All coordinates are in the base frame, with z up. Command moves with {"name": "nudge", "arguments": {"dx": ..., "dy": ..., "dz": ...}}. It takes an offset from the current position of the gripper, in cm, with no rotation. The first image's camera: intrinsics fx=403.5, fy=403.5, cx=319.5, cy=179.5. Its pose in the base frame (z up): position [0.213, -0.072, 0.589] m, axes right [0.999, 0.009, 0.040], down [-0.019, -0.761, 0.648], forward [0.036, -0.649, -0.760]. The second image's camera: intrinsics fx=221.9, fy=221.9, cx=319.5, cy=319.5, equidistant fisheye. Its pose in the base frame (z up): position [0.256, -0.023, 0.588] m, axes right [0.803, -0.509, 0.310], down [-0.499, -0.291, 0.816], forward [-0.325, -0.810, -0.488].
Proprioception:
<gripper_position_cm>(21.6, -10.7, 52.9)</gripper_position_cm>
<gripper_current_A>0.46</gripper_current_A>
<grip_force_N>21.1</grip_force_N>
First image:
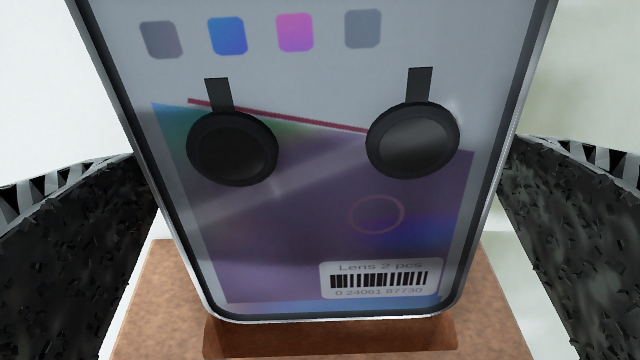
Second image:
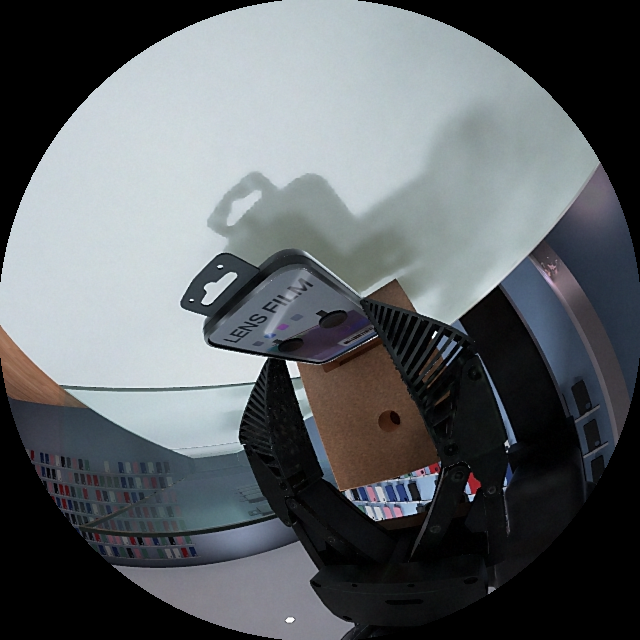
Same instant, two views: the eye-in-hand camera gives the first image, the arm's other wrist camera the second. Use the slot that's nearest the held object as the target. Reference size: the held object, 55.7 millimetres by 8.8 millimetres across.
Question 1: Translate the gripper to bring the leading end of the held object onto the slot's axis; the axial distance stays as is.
{"name": "nudge", "arguments": {"dx": 0.0, "dy": 0.0, "dz": 0.0}}
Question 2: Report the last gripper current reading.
0.46 A
